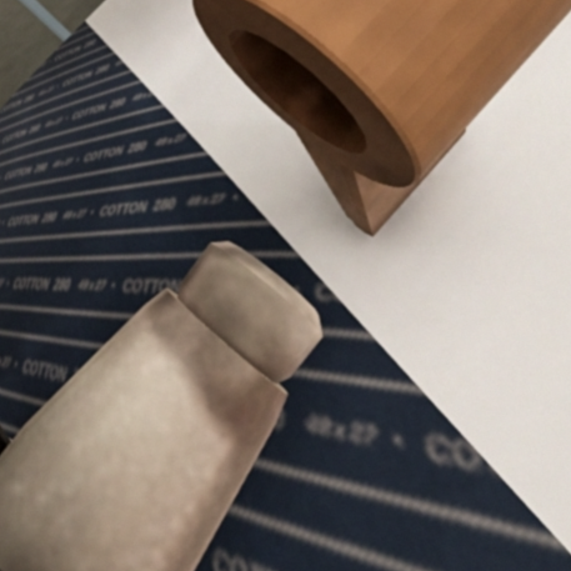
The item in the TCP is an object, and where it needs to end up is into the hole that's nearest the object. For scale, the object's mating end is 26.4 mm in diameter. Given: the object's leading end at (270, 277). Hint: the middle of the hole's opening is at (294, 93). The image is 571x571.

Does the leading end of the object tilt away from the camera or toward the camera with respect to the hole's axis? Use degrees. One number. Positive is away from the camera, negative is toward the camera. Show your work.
If it were straight, the object would be seen about 93° from end-on
It's seen about 84° from end-on
Its back end leans 93 - 84 = 9° toward the camera, so its leading end points away from the camera
Final answer: +9

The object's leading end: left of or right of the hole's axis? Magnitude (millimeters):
16.8 mm right

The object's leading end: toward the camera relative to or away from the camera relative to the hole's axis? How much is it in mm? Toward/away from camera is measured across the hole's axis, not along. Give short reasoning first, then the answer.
Leading end at (270, 277), hole at (294, 93)
Gap along the axis ≈ 24.1 mm
Pushed straight in, it lands at (369, 168)
Its miss has a component of 9.2 px away from the camera
Scale that way ≈ 1.54 px/mm
Offset = 9.2 / 1.54 = 6.0 mm
Final answer: 6.0 mm away

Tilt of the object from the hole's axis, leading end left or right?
left

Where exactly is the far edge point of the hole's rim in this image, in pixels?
(287, 113)

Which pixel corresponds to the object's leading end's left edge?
(219, 235)

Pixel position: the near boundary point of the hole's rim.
(303, 65)

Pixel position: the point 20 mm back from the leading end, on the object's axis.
(192, 380)

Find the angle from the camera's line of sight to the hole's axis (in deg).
76

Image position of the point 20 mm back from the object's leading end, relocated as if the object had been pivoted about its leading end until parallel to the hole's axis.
(188, 369)

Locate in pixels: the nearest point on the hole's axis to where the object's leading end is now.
(191, 206)
